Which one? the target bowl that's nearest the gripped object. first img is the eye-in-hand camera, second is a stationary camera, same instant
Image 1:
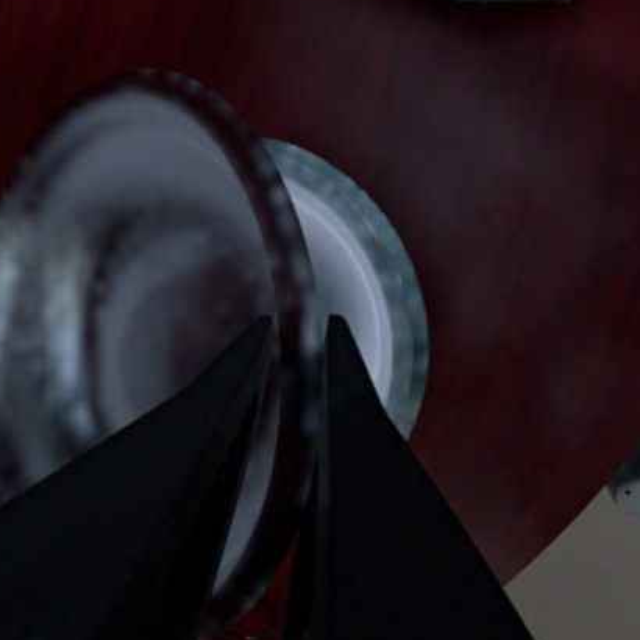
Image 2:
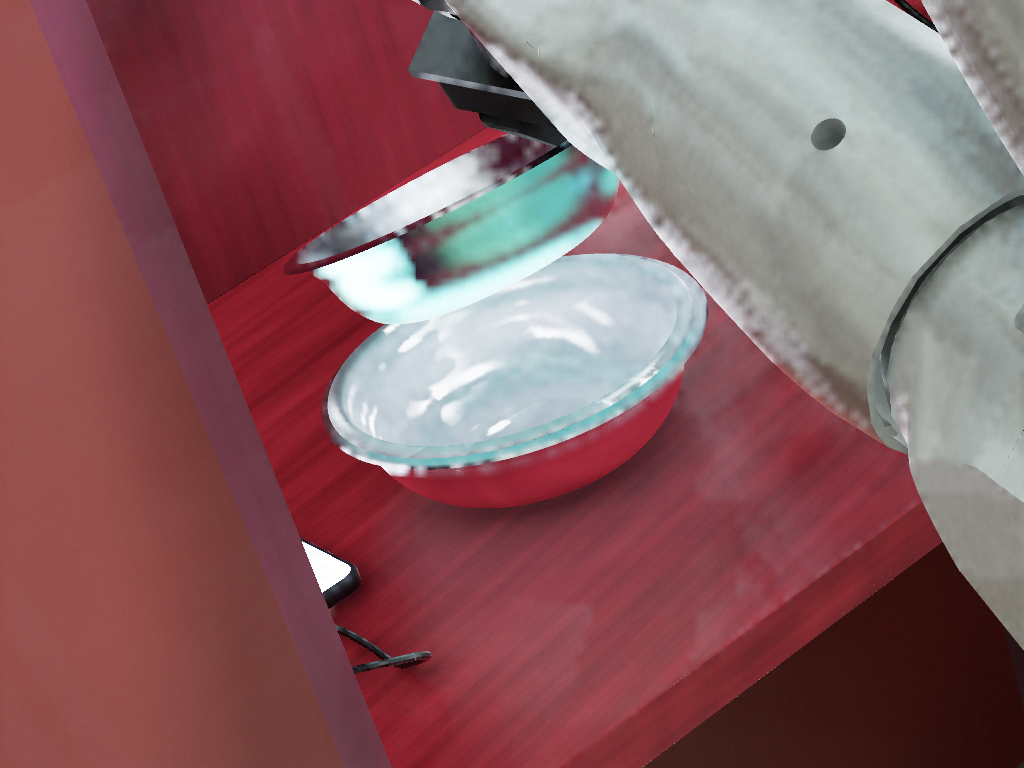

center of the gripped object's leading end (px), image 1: (170, 360)
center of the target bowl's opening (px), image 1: (203, 348)
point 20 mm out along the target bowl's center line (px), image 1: (179, 357)
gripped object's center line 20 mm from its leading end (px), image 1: (125, 361)
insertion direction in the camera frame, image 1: [0.45, -0.15, 0.88]
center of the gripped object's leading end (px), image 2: (500, 272)
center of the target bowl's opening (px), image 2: (507, 348)
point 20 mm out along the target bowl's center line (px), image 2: (495, 311)
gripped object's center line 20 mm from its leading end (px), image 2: (481, 234)
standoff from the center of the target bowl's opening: 38 mm
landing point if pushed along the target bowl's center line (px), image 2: (524, 343)
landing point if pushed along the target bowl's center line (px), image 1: (218, 341)
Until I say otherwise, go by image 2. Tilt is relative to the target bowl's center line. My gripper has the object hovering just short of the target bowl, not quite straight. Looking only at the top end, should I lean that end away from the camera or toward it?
Toward the camera.
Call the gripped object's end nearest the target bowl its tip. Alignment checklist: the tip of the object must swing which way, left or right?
left
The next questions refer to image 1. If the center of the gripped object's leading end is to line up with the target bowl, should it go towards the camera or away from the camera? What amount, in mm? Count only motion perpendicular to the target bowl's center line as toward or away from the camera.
8 mm away
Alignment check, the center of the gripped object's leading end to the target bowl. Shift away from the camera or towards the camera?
away
